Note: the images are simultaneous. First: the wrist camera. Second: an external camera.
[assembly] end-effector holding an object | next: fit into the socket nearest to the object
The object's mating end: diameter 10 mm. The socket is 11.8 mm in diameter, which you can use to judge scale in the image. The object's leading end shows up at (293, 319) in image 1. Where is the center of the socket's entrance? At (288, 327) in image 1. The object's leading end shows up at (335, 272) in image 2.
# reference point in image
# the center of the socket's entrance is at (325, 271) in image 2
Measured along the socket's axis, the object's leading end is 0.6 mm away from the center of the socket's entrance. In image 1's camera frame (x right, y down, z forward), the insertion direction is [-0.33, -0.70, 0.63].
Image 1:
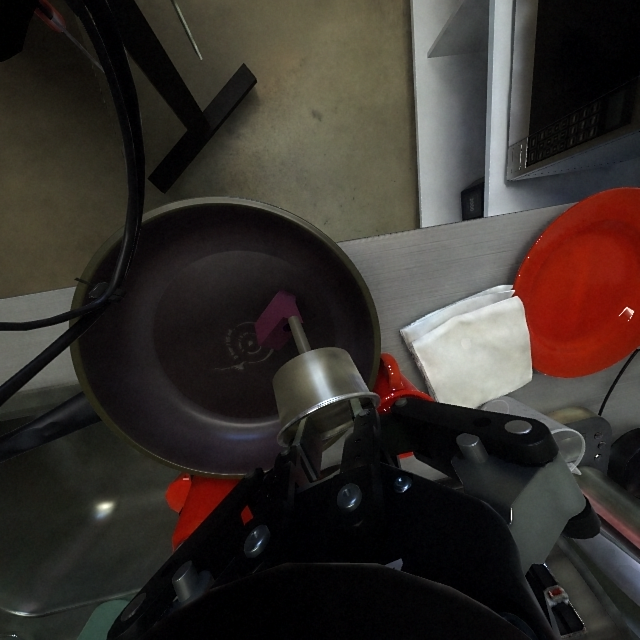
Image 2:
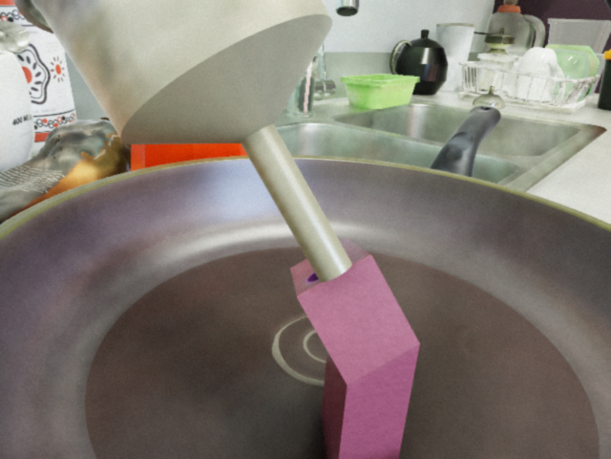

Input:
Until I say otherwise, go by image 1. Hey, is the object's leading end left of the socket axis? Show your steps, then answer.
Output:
Leading end at (293, 319), socket at (288, 327)
Gap along the axis ≈ 0.6 mm
Pushed straight in, it lands at (293, 319)
Its miss has a component of 6.9 px right
Scale that way ≈ 1.09 px/mm
Offset = 6.9 / 1.09 = 6.3 mm
=> No
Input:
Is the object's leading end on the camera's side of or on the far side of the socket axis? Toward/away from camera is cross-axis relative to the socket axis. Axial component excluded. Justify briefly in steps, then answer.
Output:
Image 1: leading end at (293, 319), socket at (288, 327)
Image 2: leading end at (335, 272), socket at (325, 271)
Let g be the gap along the axis, d the offset away from image 1's camera, and s the offset to the right in image 1
s ≈ 6.3 mm
In image 1 it looks -5.4 mm out along the axis: 0.76 g + 0.65 d - 0.01 s = -5.4
In image 2 it looks 2.4 mm across the axis (right is positive): -0.75 d - 0.67 s = 2.4
Solving: g = 0.5 mm, d = -8.8 mm
=> Camera's side
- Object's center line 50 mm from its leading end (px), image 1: (310, 365)
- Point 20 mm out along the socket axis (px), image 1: (294, 343)
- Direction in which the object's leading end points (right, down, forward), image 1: [-0.34, -0.70, 0.63]
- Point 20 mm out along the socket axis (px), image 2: (292, 212)
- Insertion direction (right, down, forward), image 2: [0.48, 0.87, 0.13]
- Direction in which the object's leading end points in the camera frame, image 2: [0.49, 0.86, 0.12]
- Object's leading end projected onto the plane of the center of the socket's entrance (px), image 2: (337, 274)
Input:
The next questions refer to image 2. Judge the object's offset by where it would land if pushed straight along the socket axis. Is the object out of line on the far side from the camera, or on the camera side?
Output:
On the camera side, 10.6 mm.
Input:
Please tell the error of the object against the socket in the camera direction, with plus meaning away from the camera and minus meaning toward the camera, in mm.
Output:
-10.6 mm
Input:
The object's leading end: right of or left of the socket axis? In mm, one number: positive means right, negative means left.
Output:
2.5
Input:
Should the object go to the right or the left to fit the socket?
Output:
It should go to the left.
